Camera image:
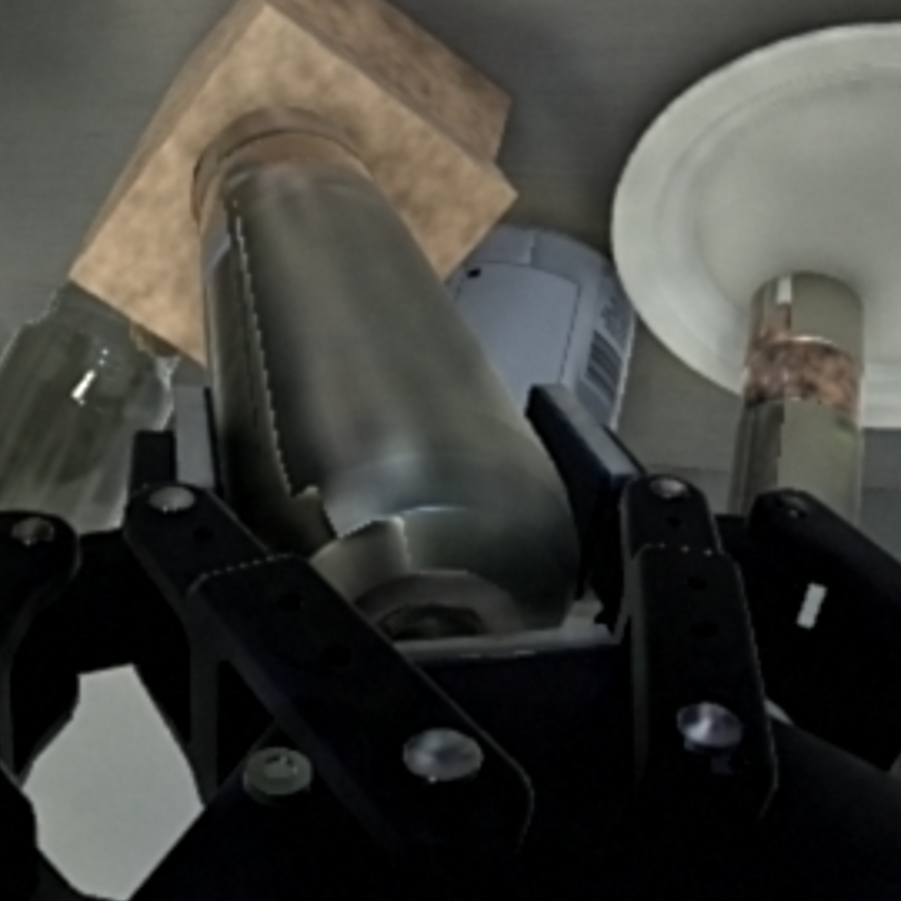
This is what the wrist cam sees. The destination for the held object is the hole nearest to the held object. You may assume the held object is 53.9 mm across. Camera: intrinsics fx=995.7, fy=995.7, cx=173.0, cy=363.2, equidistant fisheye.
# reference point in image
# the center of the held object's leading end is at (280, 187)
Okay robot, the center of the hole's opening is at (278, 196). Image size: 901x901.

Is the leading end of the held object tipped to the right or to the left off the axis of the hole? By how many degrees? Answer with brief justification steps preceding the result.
Leading end at (280, 187)
50 mm back along its center line: (297, 239)
If it were straight, that would be at (284, 244)
The difference has a component of 14.0 px to the right
At about 3.66 px/mm, that's 14.0 / 3.66 = 3.8 mm
Its rear end leans asin(3.8 / 50) = 4° that way, so its leading end points to the left
Answer: Left, 4°

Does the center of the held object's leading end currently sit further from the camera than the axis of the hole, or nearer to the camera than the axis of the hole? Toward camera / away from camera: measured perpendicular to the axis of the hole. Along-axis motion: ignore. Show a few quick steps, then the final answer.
Leading end at (280, 187), hole at (278, 196)
Gap along the axis ≈ 2.1 mm
Pushed straight in, it lands at (280, 184)
Its miss has a component of 11.9 px nearer to the camera
Scale that way ≈ 2.93 px/mm
Offset = 11.9 / 2.93 = 4.1 mm
Answer: Nearer

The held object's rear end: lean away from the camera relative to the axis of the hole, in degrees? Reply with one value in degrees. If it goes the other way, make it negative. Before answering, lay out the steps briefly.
If it were straight, the held object would be seen about 18° from end-on
It's seen about 17° from end-on
Its rear end leans 18 - 17 = 1° nearer to the camera, so its leading end points further from the camera
Answer: -1
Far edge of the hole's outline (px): (283, 277)
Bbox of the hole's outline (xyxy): [190, 111, 366, 277]
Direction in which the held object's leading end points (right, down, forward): [0.00, -0.45, 0.89]
